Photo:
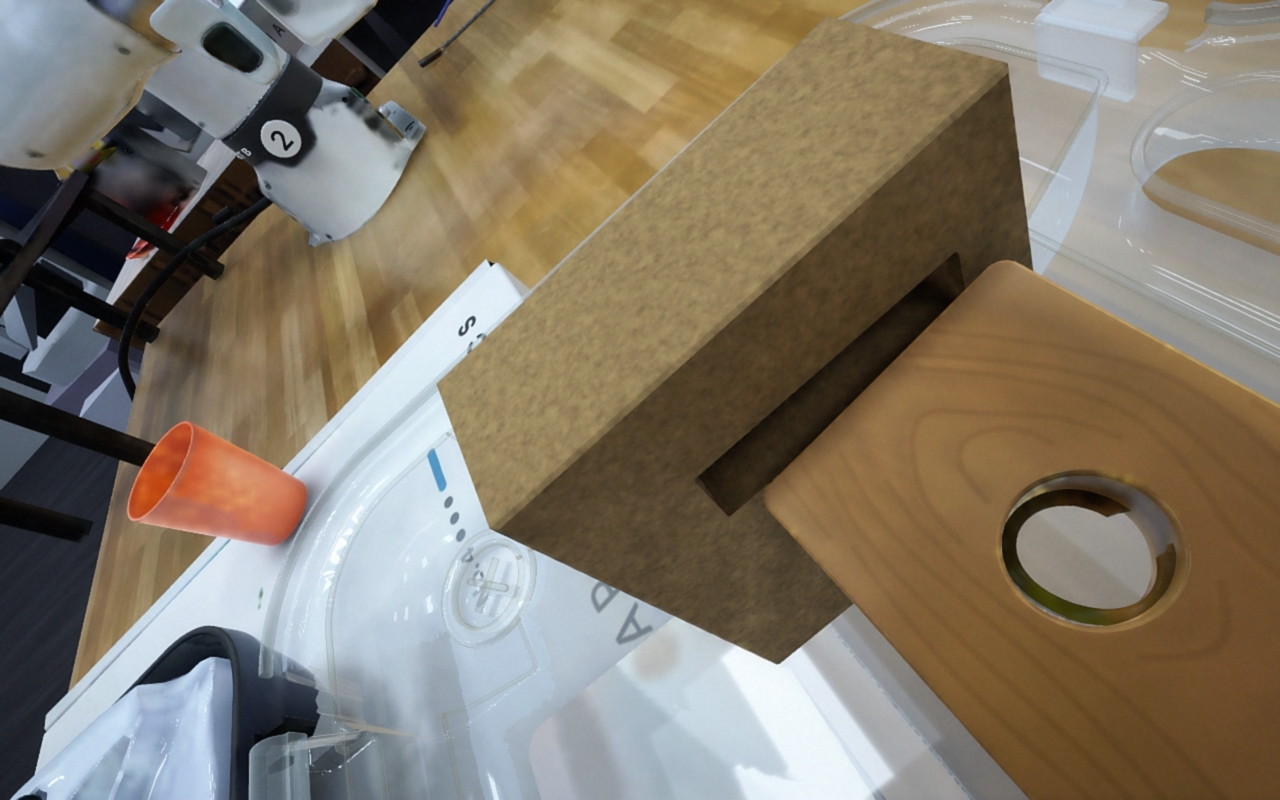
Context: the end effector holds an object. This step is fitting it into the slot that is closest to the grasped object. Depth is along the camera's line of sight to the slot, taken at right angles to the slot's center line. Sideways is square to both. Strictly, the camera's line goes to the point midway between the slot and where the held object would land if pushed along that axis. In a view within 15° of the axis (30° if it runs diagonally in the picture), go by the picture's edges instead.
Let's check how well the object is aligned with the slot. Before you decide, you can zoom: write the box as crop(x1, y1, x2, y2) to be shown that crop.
crop(520, 40, 1280, 800)
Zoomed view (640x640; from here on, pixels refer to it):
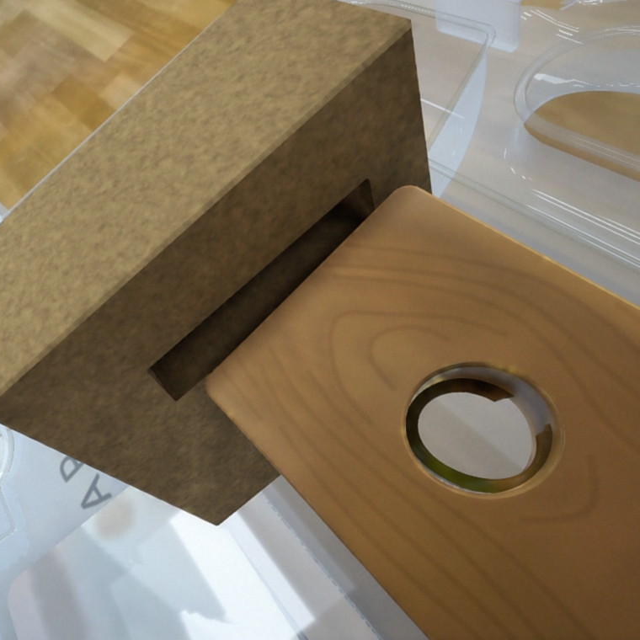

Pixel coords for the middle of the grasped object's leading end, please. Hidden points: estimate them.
(295, 295)

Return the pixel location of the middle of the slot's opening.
(264, 298)

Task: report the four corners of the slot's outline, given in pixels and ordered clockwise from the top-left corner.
(141, 374), (368, 177), (380, 226), (176, 401)

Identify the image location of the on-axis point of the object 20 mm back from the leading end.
(411, 389)

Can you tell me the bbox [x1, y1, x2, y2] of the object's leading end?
[200, 183, 396, 394]

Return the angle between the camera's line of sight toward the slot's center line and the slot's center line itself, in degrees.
57

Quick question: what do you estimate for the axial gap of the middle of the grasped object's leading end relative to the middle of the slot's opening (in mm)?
3.1

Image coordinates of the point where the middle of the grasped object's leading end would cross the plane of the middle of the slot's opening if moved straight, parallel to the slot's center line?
(281, 284)

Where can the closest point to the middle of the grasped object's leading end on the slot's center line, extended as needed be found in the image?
(277, 309)

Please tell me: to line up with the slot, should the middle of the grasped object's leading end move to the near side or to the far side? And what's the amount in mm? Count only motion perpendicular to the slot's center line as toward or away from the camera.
0.8 mm to the near side

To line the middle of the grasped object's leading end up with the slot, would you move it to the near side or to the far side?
near side

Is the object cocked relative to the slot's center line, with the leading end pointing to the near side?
yes

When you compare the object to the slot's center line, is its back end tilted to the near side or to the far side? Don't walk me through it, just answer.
far side

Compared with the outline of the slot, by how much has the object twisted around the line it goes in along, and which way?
Anticlockwise, 5°.

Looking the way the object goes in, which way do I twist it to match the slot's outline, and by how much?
Clockwise, 5°
